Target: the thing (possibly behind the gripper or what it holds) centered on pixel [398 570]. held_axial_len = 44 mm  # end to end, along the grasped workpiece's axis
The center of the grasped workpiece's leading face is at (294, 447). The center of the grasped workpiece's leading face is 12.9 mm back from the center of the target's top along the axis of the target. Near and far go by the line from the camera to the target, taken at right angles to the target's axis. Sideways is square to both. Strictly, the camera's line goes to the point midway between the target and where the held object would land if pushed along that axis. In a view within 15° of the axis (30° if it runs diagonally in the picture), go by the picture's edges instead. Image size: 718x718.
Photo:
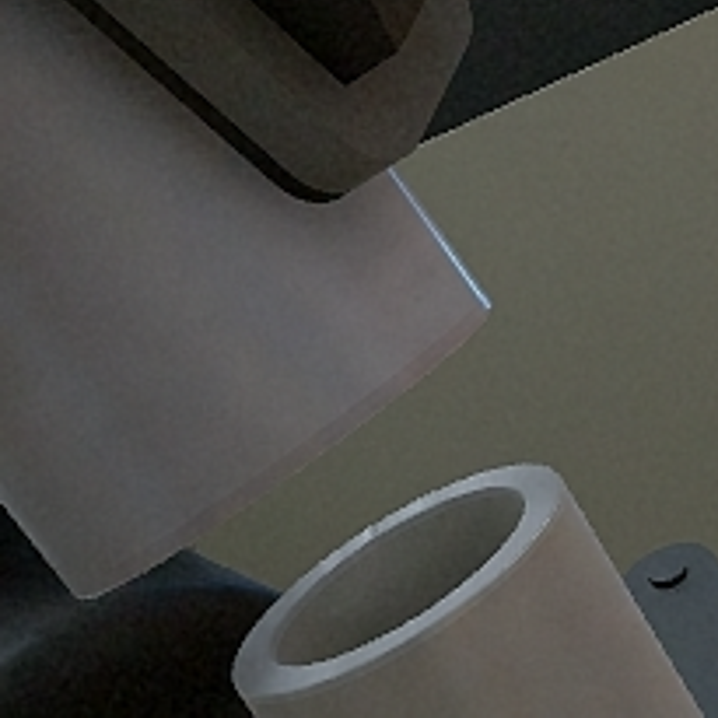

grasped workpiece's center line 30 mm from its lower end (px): (40, 106)
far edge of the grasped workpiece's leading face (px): (288, 429)
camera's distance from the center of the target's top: 18.0 cm
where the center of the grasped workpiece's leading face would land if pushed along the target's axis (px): (384, 591)
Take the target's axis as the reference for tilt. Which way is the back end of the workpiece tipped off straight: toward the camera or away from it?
The back end is tipped away from the camera.
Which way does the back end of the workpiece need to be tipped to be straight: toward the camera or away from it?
The back end needs to be tipped toward the camera.
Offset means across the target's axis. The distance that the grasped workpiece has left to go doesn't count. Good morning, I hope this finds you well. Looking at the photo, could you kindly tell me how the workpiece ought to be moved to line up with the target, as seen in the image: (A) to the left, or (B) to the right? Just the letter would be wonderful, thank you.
B
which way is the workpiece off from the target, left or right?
left
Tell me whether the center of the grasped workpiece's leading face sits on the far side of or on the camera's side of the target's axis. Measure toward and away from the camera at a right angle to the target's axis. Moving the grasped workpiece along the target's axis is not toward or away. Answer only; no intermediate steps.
camera's side
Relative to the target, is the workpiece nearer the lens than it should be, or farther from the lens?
Nearer
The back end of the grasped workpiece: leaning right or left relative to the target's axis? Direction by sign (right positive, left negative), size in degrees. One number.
-5
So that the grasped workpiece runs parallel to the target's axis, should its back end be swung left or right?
right
